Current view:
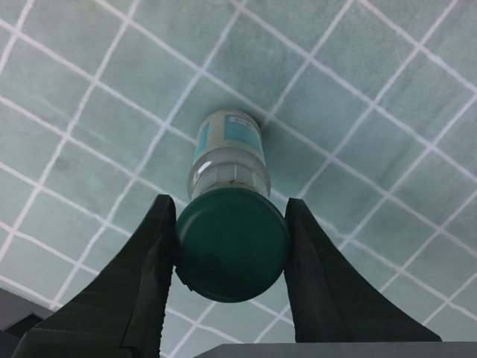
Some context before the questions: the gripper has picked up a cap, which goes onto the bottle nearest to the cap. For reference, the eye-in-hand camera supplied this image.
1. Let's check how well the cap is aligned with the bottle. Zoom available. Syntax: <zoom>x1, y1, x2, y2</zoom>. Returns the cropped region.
<zoom>170, 100, 360, 290</zoom>
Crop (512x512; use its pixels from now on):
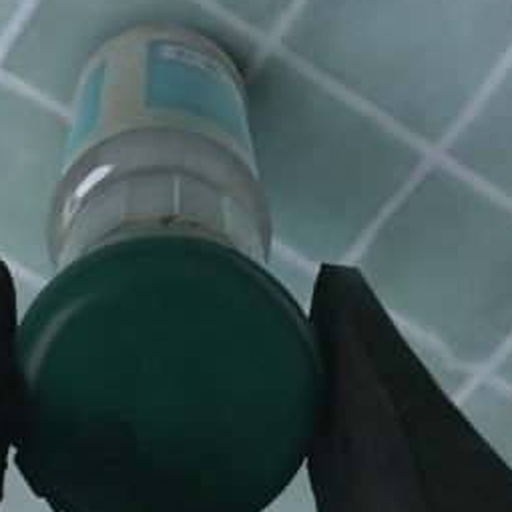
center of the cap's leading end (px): (160, 348)
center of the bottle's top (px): (161, 307)
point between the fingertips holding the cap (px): (163, 312)
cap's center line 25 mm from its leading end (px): (160, 408)
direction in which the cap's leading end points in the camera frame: [-0.02, -0.15, 0.99]
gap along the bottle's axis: 11.8 mm
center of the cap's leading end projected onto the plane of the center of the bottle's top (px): (160, 307)

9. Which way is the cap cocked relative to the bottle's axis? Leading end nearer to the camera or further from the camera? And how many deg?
further, 14.3°
